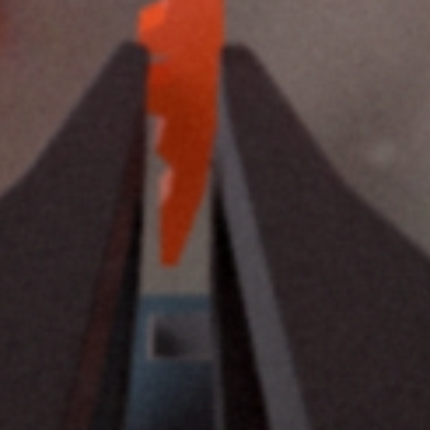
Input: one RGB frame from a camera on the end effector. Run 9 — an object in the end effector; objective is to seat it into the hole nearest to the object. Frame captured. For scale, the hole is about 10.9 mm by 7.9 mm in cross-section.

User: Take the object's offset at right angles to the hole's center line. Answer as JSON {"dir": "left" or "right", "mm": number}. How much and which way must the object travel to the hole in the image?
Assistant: {"dir": "right", "mm": 3.2}
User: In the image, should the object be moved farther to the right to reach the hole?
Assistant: Yes
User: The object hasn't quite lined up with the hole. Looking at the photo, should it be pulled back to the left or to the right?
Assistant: It should be pulled back to the right.
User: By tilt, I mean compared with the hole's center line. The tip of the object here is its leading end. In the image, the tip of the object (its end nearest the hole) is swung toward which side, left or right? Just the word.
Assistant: left
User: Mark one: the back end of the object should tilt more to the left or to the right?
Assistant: left
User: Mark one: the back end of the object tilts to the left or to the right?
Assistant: right
